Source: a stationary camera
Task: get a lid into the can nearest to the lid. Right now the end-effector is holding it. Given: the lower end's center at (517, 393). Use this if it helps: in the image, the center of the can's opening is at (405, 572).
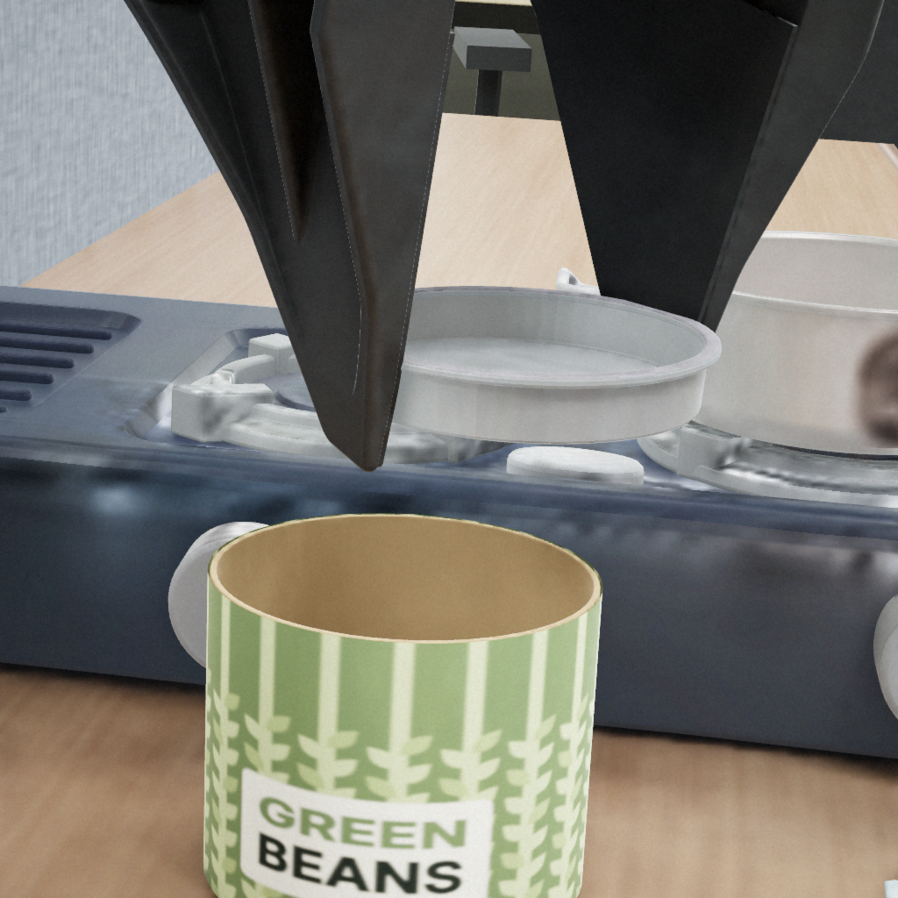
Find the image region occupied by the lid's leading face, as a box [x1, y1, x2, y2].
[335, 350, 699, 445]
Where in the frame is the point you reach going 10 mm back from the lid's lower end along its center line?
(521, 333)
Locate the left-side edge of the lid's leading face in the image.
(336, 383)
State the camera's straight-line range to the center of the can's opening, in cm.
33.8 cm
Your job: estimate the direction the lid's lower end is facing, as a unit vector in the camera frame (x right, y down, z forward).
[-0.05, 0.96, 0.28]
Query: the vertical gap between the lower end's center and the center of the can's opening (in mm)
27.9
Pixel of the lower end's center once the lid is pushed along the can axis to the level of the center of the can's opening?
(507, 558)
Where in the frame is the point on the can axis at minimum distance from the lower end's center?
(414, 403)
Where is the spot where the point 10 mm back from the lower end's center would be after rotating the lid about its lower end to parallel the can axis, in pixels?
(521, 333)
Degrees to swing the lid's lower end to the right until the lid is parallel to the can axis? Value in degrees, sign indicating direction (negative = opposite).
-0.1
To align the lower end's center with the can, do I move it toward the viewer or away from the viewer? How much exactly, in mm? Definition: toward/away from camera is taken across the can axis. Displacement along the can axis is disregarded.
10.5 mm toward
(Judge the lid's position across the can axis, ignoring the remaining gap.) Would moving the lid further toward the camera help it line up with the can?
Yes
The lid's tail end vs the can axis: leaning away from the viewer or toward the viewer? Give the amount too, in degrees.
0.8° toward
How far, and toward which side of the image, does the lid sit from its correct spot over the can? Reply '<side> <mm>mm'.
right 16.3mm
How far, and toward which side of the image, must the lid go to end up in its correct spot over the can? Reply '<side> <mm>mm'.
left 16.3mm
